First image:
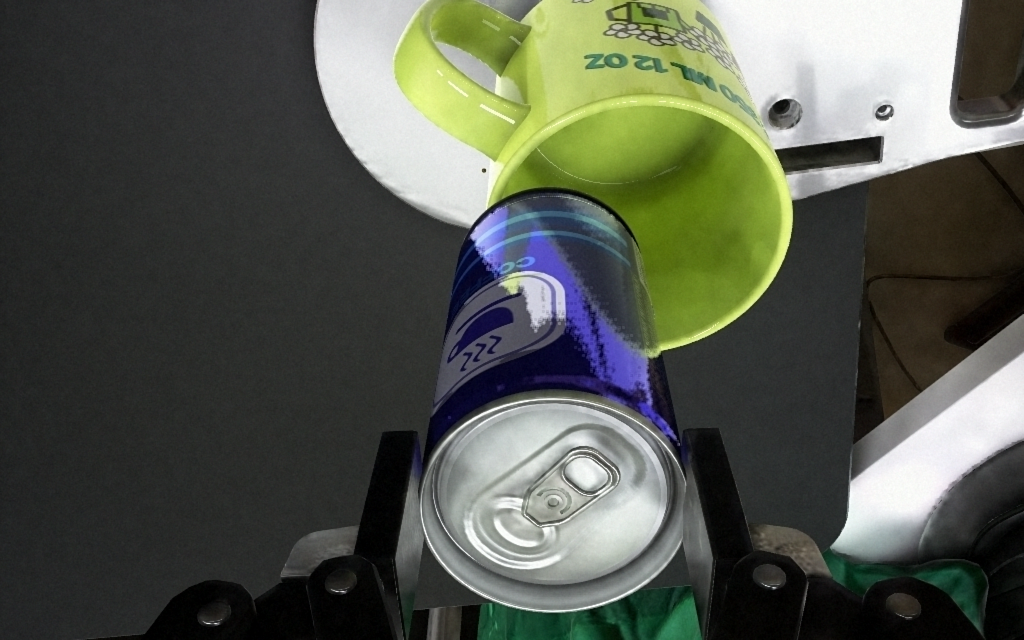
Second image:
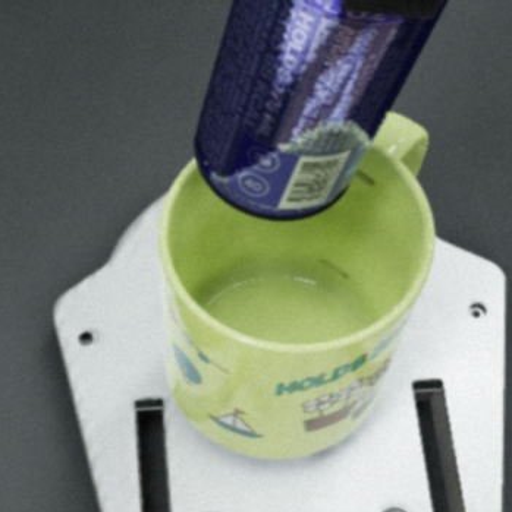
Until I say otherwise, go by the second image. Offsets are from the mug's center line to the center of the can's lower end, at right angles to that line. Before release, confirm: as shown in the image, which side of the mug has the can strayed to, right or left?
Left
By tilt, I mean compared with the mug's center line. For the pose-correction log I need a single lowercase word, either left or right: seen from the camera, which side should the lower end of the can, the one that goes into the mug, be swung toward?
right
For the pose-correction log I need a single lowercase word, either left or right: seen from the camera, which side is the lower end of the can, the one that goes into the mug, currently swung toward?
left
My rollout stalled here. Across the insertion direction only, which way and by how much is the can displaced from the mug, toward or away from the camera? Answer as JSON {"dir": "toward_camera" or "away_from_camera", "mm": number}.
{"dir": "away_from_camera", "mm": 24}
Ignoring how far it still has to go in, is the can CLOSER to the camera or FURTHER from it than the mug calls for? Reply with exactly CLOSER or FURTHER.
FURTHER
